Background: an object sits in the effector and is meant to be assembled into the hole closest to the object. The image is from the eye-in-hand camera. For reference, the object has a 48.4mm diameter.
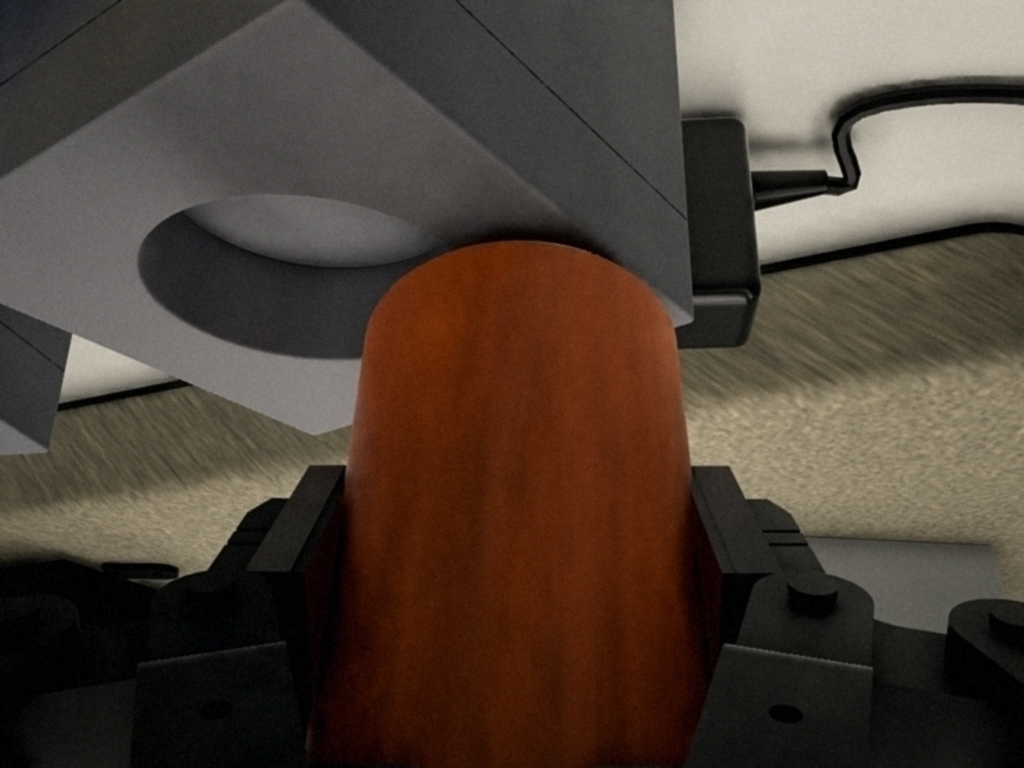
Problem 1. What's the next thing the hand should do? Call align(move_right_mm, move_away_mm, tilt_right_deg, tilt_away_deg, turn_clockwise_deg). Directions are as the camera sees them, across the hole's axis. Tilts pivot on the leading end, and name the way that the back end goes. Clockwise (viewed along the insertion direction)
align(-34.0, 3.9, 2, 17, 0)
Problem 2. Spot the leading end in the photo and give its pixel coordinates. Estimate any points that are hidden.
[520, 355]
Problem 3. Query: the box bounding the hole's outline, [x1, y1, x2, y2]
[138, 196, 471, 360]
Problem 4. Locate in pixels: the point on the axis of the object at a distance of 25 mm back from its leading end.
[518, 485]
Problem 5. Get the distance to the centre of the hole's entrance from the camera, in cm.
17.8 cm
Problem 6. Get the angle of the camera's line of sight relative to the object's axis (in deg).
47
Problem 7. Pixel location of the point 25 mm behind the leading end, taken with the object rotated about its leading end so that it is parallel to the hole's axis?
[519, 508]
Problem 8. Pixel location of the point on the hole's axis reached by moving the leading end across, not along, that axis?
[301, 353]
